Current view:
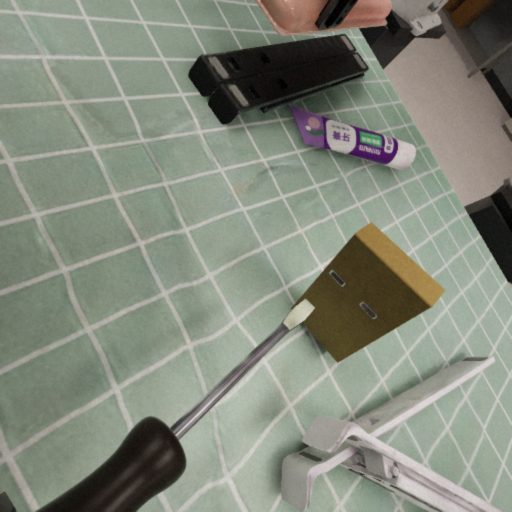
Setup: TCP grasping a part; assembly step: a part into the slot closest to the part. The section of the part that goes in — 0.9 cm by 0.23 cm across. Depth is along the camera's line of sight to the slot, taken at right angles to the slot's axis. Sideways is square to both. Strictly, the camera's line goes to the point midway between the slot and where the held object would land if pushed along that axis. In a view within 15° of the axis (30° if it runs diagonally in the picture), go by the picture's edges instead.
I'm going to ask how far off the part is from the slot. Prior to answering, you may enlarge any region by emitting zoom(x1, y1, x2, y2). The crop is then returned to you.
zoom(250, 220, 380, 350)
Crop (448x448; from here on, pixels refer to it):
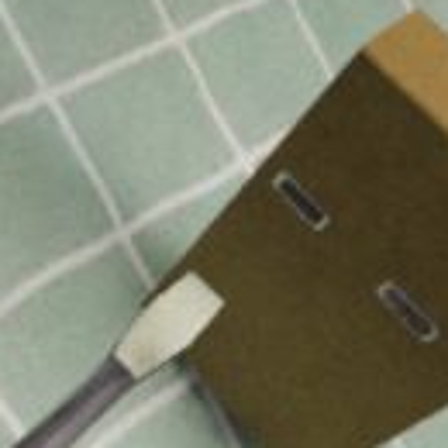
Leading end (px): (206, 288)
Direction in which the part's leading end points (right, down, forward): [0.64, -0.40, 0.66]
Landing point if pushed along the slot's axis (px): (316, 201)
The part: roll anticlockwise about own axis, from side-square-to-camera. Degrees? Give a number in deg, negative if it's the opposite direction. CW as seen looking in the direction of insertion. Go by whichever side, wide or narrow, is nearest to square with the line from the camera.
4
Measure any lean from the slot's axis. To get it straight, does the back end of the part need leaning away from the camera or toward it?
Away from the camera
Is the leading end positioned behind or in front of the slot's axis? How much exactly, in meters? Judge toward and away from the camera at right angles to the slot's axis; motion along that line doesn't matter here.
0.0032 m in front
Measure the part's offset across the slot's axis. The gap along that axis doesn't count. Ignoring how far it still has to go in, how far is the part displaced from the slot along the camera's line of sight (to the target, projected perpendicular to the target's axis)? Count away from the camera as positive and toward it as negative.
-3.2 mm
